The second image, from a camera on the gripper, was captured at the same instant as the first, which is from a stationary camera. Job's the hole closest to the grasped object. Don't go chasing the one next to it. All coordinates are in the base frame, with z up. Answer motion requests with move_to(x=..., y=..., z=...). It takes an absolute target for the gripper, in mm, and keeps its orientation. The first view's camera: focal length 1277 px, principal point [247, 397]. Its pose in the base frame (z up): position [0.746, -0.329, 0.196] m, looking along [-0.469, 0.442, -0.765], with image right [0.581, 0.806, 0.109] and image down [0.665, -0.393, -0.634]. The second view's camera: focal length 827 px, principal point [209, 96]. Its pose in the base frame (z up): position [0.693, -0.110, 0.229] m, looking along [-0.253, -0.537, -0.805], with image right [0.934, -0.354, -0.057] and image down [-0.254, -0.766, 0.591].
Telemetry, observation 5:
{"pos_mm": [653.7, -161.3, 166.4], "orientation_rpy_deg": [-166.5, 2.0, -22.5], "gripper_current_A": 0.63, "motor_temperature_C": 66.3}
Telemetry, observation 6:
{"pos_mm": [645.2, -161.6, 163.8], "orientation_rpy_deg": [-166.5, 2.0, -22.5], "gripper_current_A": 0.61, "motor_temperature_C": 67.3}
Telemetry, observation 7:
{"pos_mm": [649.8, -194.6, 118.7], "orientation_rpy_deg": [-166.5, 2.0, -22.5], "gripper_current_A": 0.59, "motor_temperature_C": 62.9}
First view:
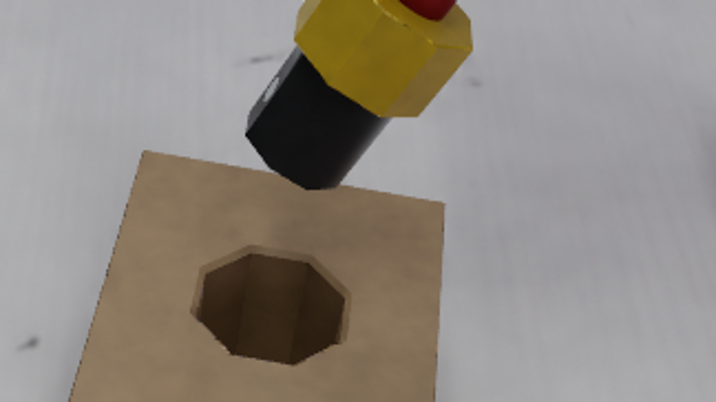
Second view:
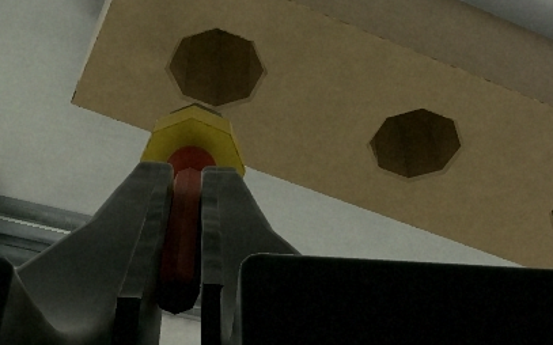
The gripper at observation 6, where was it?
[645.2, -161.6, 163.8]

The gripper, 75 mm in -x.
move_to(x=574.8, y=-194.6, z=118.7)
